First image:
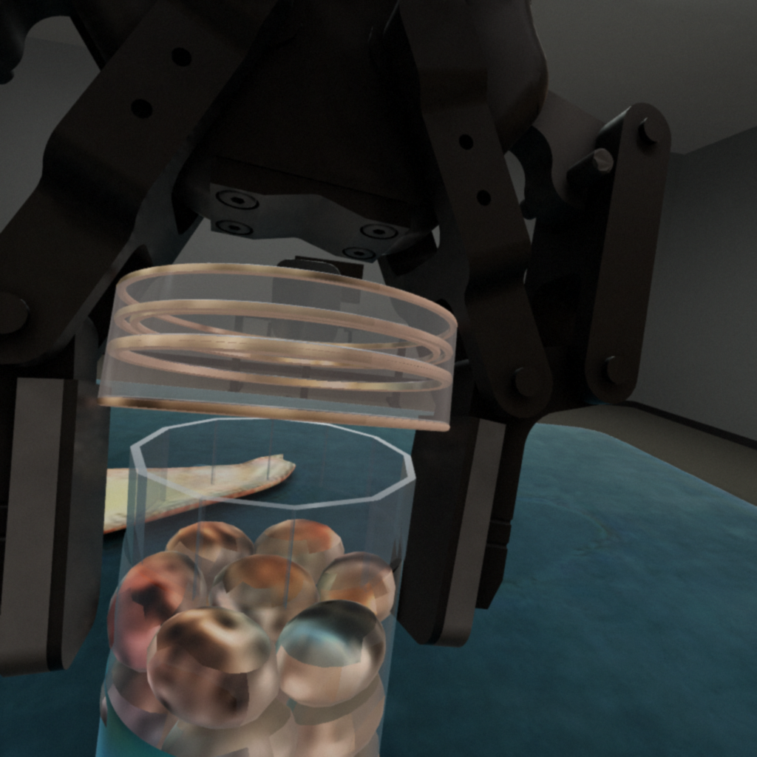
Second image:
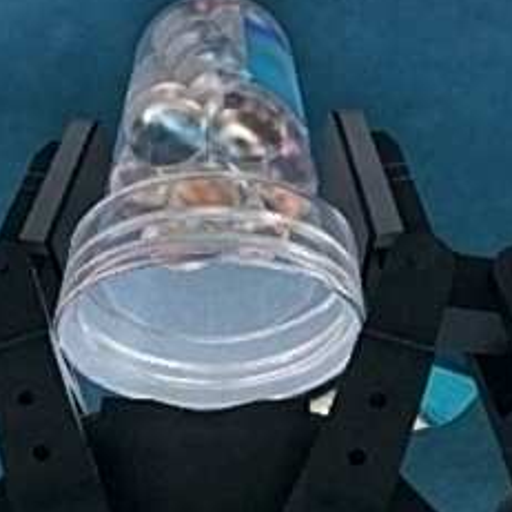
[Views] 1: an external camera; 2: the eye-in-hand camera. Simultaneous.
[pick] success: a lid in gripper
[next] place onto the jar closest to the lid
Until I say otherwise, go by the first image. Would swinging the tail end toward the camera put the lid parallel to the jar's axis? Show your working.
If it were straight, the lid would be seen about 76° from end-on
It's seen about 90° from end-on
Its tail end leans 90 - 76 = 14° away from the camera, so its leading end points toward the camera
Answer: yes
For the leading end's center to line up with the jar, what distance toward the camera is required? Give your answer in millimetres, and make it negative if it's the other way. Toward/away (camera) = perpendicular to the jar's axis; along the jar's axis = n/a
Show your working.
The first image: leading end at (283, 419), jar at (281, 451)
The second image: leading end at (213, 268), jar at (210, 263)
Let g be the gap along the axis, d the offset away from the first image's camera, and s the offset to the right in the first image
s ≈ -0.1 mm
In the first image it looks 5.3 mm out along the axis: 0.95 g + 0.3 d = 5.3
In the second image it looks 1.0 mm out along the axis: 0.64 g + 0.76 d - 0.08 s = 1.0
Solving: g = 7.0 mm, d = -4.6 mm
Answer: -4.6
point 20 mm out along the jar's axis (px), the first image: (291, 340)
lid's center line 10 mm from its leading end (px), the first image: (289, 360)
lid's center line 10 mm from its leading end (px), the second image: (212, 311)
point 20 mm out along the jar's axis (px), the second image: (211, 332)
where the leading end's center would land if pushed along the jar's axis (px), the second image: (212, 245)
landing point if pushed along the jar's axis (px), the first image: (280, 459)
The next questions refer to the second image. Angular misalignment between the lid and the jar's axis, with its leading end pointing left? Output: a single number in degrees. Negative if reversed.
-1
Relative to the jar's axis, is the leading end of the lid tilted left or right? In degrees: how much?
1° right
